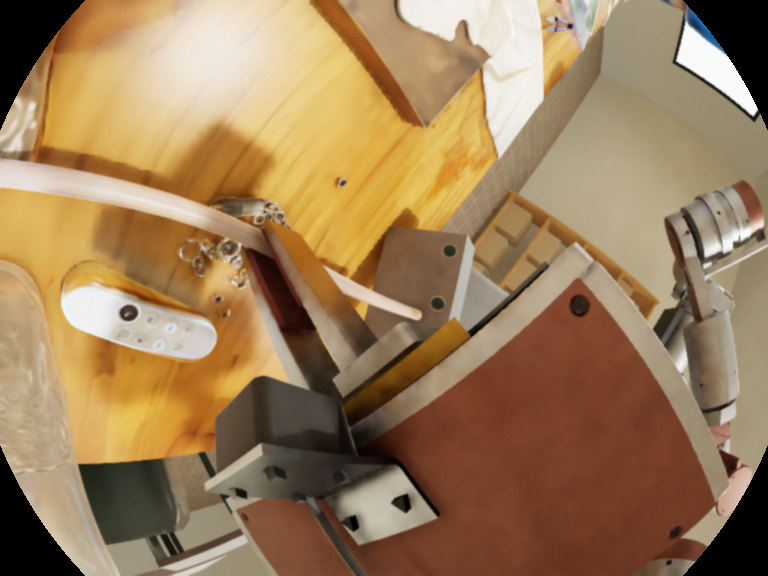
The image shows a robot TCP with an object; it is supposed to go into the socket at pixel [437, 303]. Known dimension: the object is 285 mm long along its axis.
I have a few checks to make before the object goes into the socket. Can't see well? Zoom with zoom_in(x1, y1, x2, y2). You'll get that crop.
zoom_in(370, 260, 470, 360)
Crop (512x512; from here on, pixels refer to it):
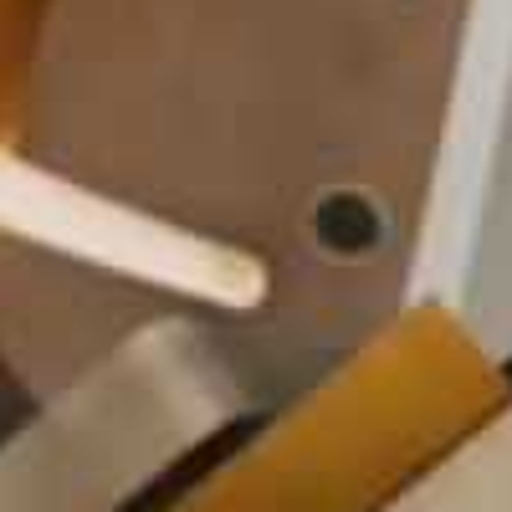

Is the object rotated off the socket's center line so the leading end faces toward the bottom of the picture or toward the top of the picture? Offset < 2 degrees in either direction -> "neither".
neither

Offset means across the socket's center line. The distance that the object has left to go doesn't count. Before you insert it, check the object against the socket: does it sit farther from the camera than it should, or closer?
Farther

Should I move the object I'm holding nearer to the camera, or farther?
I should move it nearer.

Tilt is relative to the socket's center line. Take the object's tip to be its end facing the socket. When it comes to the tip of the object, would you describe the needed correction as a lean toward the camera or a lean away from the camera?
Away

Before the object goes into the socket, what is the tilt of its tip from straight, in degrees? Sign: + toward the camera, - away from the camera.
+7°

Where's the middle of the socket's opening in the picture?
[346, 223]

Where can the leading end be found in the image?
[241, 282]

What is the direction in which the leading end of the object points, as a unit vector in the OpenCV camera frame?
[0.53, 0.24, 0.81]

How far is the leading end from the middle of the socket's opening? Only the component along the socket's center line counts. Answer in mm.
Can't tell exactly at this size: about 0 to 17 mm. A closer look would help.
